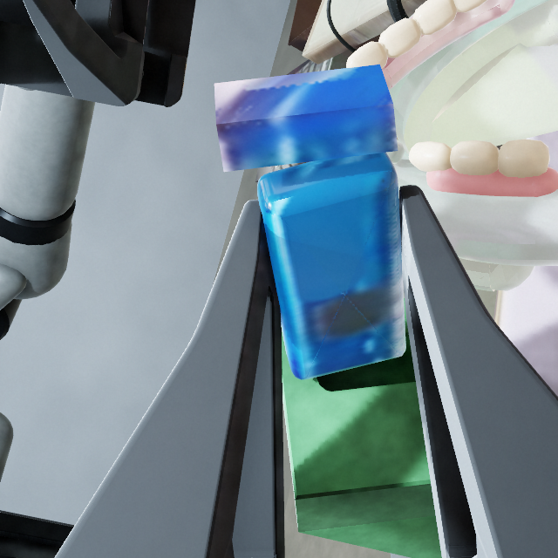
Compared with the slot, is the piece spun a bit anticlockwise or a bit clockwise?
anticlockwise
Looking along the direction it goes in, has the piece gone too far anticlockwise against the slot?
Yes
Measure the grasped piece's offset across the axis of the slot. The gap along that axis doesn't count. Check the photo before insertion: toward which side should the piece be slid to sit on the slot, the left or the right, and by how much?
The right, 6.9 mm
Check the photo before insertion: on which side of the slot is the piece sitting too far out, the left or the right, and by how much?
The left, 6.9 mm
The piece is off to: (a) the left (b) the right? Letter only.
a
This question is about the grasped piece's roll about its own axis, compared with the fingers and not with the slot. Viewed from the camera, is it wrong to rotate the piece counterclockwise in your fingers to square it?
Yes
